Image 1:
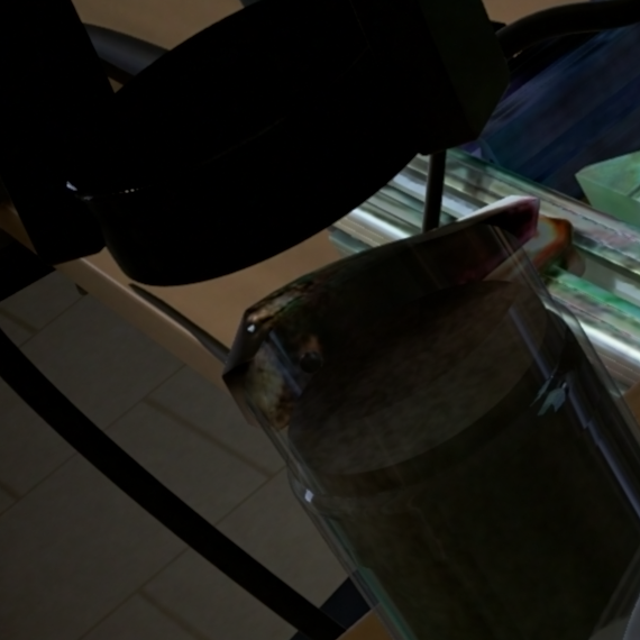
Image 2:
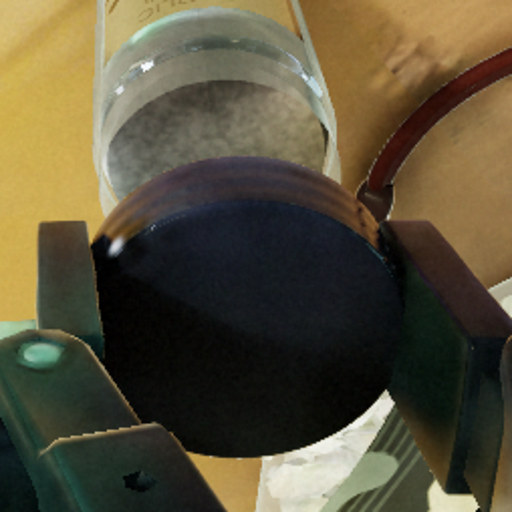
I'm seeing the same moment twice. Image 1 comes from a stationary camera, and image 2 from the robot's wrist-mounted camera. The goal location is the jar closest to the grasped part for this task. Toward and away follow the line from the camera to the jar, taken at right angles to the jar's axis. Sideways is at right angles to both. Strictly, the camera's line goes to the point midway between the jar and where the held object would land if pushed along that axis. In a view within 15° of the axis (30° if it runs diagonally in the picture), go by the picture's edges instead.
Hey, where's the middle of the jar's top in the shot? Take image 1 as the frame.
(415, 373)
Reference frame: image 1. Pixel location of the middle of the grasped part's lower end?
(284, 170)
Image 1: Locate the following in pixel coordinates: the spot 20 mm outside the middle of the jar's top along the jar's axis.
(338, 250)
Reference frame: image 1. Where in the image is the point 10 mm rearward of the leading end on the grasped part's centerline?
(241, 101)
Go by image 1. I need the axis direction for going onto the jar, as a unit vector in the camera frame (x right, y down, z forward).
[0.41, 0.74, 0.53]
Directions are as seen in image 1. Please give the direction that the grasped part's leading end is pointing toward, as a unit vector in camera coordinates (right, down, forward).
[0.42, 0.76, 0.50]
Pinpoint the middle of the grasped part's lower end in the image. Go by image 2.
(234, 287)
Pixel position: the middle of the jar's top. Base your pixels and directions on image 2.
(214, 160)
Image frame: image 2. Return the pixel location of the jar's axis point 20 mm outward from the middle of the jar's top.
(224, 226)
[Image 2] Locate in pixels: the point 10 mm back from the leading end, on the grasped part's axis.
(239, 328)
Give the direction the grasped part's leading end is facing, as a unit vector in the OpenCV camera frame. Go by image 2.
[0.08, -0.52, 0.85]
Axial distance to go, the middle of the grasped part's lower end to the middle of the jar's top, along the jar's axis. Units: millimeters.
33.3 mm
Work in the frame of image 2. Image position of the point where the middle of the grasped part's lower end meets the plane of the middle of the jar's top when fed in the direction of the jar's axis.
(217, 169)
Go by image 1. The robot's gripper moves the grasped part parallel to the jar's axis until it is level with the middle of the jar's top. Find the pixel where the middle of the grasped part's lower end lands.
(417, 381)
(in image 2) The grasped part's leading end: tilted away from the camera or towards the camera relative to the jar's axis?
away
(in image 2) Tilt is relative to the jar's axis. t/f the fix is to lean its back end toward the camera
false
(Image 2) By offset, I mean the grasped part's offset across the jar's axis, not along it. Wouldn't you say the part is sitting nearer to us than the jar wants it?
No
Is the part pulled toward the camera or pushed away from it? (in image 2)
pushed
